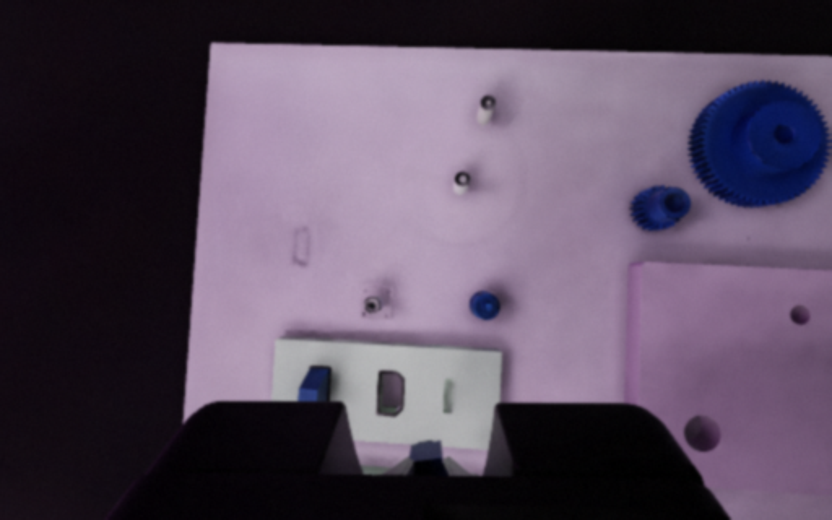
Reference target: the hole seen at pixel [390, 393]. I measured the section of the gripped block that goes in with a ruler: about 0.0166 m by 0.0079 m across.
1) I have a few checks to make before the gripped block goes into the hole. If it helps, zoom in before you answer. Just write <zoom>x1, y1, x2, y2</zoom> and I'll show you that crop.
<zoom>340, 310, 550, 520</zoom>
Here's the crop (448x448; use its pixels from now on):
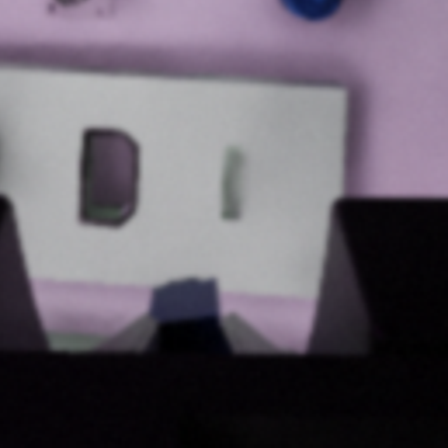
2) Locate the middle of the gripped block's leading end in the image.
(193, 322)
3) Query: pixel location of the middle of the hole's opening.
(109, 177)
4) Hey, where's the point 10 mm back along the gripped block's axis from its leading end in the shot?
(193, 344)
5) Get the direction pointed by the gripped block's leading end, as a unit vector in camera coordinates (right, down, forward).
[0.04, 0.11, 0.99]
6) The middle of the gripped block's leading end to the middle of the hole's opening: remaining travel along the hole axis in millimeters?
Can't tell exactly at this size: roughly 27 to 49 mm. A closer look would help.
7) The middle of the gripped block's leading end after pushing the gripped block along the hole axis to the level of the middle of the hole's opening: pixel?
(194, 254)
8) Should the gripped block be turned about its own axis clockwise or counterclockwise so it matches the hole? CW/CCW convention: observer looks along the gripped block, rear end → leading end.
Clockwise
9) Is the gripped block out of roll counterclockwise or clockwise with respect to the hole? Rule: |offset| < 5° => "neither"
Counterclockwise
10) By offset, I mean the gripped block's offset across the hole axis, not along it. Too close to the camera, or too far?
Too far.
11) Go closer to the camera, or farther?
Closer.
